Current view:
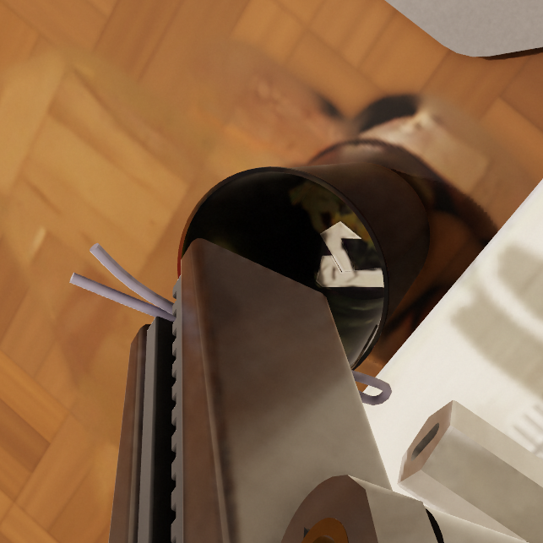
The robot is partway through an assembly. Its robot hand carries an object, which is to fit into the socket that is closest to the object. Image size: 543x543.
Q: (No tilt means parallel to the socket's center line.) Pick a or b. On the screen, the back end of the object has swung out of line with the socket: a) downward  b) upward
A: a

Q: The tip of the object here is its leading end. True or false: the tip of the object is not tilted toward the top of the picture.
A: False

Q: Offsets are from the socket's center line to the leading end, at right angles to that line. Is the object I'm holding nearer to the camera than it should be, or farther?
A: It's farther than it should be.

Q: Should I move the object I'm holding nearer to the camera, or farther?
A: I should move it nearer.

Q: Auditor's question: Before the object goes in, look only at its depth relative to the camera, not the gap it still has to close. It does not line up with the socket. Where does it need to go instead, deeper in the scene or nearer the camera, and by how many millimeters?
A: Nearer the camera, 1.0 mm

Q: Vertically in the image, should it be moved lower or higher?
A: Lower

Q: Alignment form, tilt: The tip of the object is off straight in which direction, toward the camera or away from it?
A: The tip is off straight by 18° away from the camera.

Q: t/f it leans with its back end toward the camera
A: true
